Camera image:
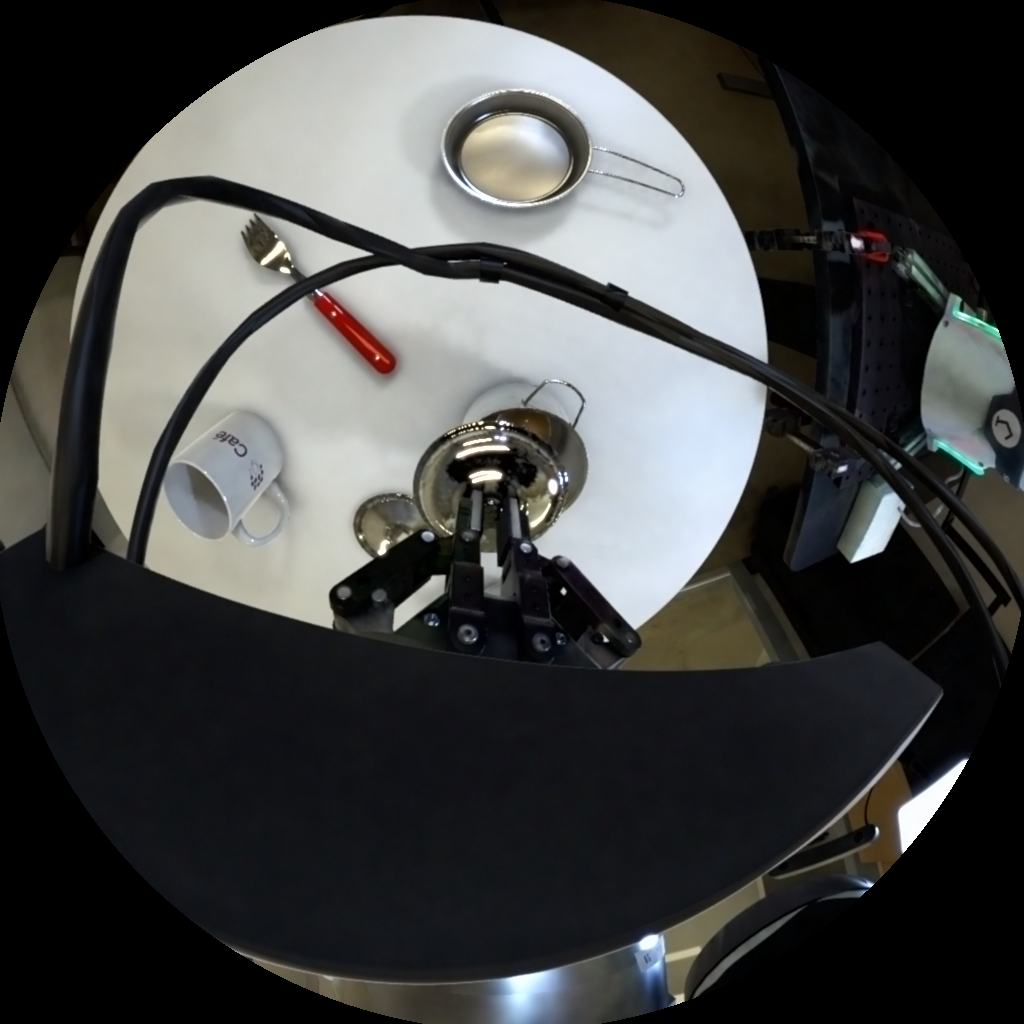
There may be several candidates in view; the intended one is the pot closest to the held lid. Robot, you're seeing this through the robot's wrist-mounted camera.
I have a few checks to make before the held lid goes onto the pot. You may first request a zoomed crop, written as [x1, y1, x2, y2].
[300, 300, 660, 660]
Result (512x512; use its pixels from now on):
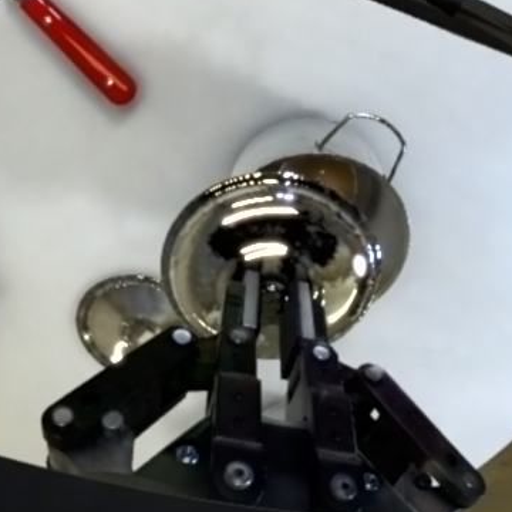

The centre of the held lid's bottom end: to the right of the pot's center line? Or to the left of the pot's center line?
left

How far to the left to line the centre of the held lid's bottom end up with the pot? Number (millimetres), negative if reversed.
-20.3

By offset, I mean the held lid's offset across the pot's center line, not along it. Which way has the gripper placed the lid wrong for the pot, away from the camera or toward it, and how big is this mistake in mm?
Toward the camera, 3.1 mm.

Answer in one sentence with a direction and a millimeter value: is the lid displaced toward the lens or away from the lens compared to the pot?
It is displaced 3.1 mm toward the lens.

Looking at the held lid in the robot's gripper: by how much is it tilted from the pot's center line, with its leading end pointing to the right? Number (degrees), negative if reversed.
-0.4
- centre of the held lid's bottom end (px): [270, 276]
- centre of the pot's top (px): [313, 246]
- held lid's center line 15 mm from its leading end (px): [270, 296]
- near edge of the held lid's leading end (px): [261, 171]
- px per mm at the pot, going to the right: 2.1
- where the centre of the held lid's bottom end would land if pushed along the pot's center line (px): [271, 242]
